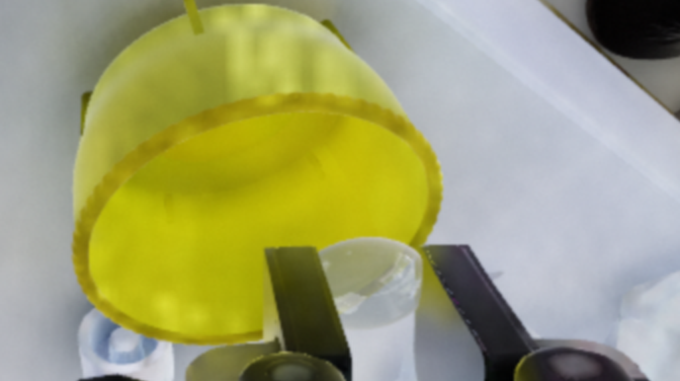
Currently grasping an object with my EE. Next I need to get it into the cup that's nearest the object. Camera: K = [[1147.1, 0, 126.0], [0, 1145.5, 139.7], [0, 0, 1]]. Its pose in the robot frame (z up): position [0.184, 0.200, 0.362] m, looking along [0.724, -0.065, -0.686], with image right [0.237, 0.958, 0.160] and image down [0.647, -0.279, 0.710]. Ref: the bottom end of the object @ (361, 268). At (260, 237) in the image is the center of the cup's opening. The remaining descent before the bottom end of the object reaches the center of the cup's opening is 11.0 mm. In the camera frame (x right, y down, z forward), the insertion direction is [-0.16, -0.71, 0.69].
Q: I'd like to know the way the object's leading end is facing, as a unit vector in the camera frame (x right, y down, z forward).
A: [0.00, -0.76, 0.65]
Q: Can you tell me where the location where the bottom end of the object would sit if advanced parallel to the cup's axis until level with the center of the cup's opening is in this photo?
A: (339, 213)
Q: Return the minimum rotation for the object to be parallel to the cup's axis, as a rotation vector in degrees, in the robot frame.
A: [-10, -1, 0]
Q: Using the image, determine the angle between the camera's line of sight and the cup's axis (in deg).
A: 53°
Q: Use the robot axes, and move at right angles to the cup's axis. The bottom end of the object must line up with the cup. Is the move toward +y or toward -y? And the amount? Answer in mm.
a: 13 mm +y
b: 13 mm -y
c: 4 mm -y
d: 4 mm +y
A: b
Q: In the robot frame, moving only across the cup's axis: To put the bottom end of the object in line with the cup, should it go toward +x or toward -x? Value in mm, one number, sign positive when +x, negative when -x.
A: +1
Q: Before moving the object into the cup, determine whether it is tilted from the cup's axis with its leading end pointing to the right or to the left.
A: Right
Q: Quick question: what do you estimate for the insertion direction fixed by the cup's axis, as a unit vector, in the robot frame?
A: [0.00, 0.00, -1.00]
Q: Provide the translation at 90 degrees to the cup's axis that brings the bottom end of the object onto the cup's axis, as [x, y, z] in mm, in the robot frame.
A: [0.6, -12.8, 0.0]
